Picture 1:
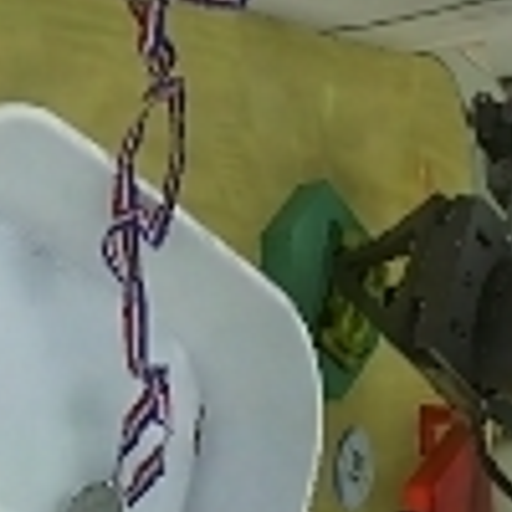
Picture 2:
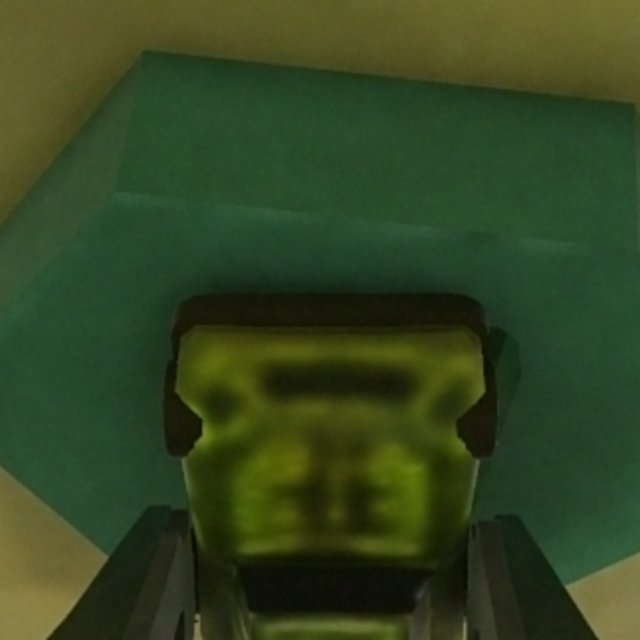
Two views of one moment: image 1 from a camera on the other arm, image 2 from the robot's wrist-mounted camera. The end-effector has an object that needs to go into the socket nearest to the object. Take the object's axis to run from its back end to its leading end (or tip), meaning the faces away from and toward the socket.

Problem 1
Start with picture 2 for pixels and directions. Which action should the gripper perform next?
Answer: Tilt the object's back end 4° left and 8° farther from the camera, pivoting on its leading end. Roll it 6° clockwise, as seen from its back end. Shift the object 6.3 mm farther from the camera. Then guide it straight in.
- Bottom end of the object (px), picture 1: [343, 301]
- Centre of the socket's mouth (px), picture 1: [337, 289]
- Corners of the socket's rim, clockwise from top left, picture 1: [330, 212], [363, 254], [342, 366], [309, 326]
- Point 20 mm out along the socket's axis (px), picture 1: [368, 286]
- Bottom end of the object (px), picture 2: [331, 460]
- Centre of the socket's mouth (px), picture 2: [335, 455]
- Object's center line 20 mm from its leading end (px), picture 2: [329, 606]
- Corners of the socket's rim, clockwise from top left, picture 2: [185, 290], [536, 331], [449, 579], [184, 548]
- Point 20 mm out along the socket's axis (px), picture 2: [320, 605]
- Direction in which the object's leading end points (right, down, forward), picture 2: [0.05, -0.77, 0.64]
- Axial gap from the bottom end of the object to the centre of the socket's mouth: 4.5 mm
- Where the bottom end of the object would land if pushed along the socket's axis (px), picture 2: [334, 427]
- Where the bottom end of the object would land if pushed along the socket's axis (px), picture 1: [336, 302]
